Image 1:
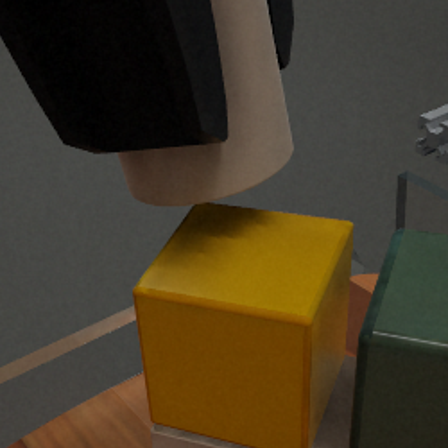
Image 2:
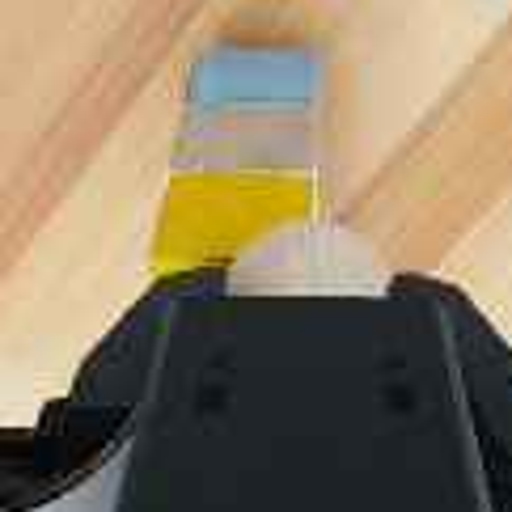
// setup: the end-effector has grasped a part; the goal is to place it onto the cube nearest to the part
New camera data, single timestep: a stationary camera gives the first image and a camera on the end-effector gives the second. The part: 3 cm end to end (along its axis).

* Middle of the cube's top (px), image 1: (246, 251)
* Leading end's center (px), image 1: (209, 167)
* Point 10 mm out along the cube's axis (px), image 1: (244, 195)
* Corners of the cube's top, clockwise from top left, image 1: (195, 198), (356, 218), (311, 320), (128, 287)
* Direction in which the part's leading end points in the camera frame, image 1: [0.28, 0.81, 0.51]
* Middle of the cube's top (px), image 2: (228, 323)
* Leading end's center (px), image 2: (308, 297)
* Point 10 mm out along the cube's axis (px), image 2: (223, 360)
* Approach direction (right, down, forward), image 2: [-0.02, -0.43, 0.90]
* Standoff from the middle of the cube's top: 6 mm
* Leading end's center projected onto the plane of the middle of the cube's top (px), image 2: (309, 274)
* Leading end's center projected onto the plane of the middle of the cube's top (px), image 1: (211, 200)
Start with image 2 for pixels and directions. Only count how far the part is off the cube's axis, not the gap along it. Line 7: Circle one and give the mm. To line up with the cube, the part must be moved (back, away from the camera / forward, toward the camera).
Back, away from the camera, 12 mm
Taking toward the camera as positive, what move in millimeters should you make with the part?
-12 mm
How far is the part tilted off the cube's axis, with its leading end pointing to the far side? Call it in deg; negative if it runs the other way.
11.0
